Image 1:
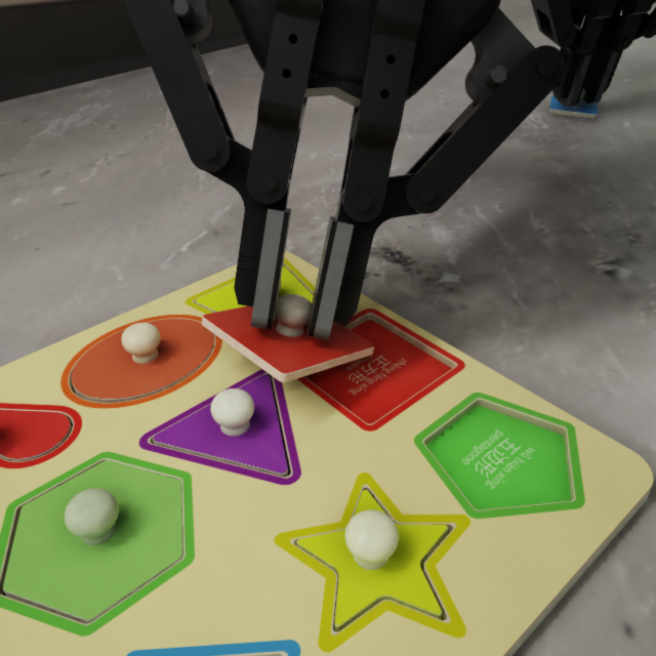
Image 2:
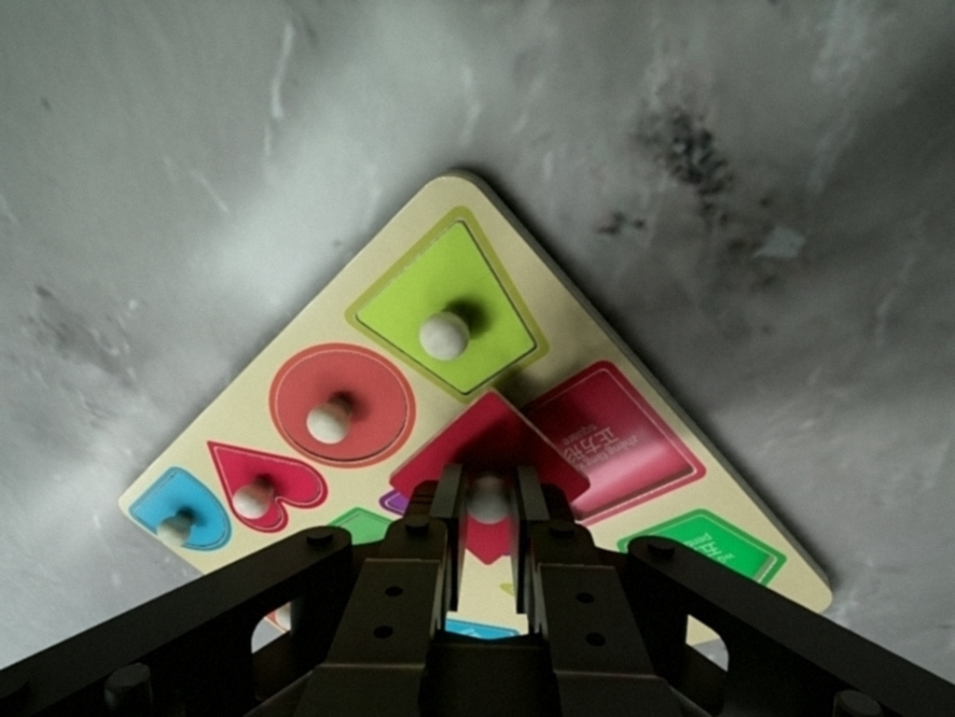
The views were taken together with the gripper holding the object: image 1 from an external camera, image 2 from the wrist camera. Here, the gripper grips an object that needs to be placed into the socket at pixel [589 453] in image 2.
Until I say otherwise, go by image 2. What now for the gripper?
Tilt the object's rear end 10° left and 13° away from the camera, pivoting on its leading end. Twist it 2° clockwise, as seen from its rear end. Shift the object 27.5 mm right and 6.2 mm toward the camera. Then slide it straight in.
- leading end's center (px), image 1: [288, 339]
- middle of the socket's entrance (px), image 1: [370, 362]
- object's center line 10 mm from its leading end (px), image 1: [293, 312]
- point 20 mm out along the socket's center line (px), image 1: [371, 316]
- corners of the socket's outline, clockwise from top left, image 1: [283, 360], [370, 312], [458, 364], [369, 425]
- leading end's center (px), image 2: [489, 477]
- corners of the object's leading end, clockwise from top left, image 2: [387, 475], [490, 383], [591, 480], [487, 560]
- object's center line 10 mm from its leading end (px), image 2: [488, 498]
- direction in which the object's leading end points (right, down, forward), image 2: [0.03, -0.35, 0.94]
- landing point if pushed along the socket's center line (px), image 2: [498, 448]
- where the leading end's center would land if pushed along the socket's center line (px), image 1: [290, 368]
